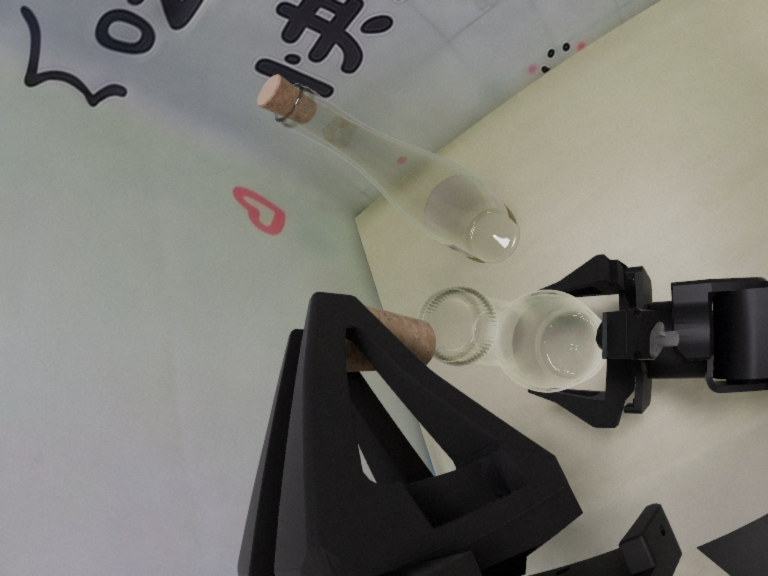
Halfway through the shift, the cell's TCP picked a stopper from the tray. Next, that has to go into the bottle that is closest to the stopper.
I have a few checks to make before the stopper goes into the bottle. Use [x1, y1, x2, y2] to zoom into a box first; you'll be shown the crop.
[360, 240, 550, 430]
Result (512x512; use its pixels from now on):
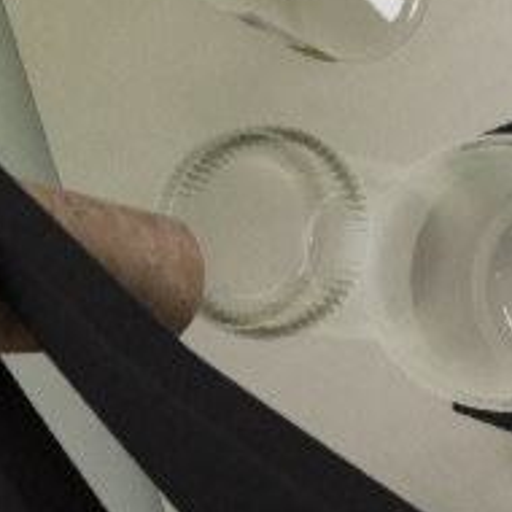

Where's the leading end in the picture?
(167, 281)

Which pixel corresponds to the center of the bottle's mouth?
(230, 226)

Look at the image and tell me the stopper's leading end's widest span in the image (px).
129

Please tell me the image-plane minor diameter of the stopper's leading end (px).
76

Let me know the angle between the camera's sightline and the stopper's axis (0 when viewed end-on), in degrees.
54

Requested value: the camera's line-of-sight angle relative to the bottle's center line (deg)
30

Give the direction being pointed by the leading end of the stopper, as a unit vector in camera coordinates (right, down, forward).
[0.86, 0.16, 0.48]

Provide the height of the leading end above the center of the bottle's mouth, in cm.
1.18

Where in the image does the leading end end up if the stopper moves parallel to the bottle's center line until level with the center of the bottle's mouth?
(213, 285)

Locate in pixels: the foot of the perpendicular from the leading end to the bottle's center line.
(185, 218)

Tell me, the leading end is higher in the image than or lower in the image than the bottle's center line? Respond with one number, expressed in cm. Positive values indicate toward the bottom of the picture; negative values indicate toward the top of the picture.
0.84

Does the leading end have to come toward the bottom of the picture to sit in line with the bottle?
No

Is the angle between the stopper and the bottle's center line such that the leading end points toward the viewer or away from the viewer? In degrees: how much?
21° toward

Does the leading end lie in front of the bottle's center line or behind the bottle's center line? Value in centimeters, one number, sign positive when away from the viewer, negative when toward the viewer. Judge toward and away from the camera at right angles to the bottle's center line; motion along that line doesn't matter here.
0.15
